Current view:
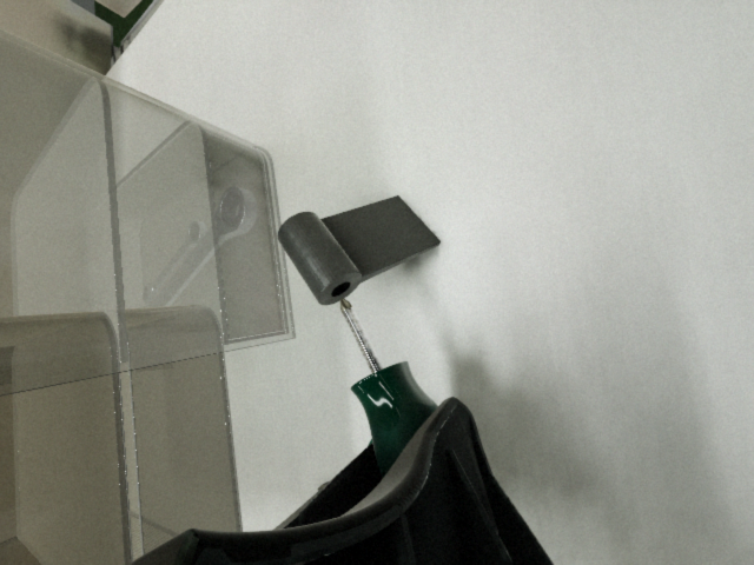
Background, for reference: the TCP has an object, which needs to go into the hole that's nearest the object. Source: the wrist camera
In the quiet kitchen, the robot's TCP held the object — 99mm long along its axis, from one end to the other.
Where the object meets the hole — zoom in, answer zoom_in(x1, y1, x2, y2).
zoom_in(300, 260, 420, 380)
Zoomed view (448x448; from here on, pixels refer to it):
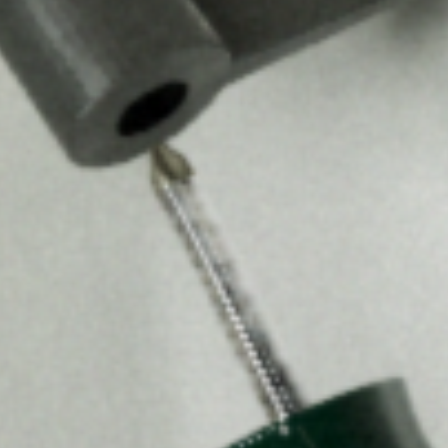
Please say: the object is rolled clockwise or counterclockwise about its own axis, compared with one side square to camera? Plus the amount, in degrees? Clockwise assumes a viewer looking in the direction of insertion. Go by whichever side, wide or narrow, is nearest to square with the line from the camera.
Can't tell exactly from this view: somewhere between 31° clockwise and 14° counterclockwise. A closer look or another angle would help.
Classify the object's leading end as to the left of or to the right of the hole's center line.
left
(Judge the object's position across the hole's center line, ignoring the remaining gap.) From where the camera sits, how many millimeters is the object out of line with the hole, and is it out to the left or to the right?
2.3 mm, to the left
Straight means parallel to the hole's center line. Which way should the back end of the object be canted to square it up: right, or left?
It should be canted right.
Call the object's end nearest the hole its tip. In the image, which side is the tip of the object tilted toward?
Right
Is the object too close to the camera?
No.
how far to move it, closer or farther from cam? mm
closer, 6.0 mm
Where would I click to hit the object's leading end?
(156, 146)
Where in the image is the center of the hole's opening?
(152, 109)
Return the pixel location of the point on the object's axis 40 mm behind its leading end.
(292, 422)
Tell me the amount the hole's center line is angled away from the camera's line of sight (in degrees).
66°
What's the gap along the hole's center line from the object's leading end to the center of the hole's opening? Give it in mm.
2.2 mm
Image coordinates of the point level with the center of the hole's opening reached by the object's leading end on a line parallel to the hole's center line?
(147, 133)
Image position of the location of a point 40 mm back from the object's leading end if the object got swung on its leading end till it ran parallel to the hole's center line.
(329, 397)
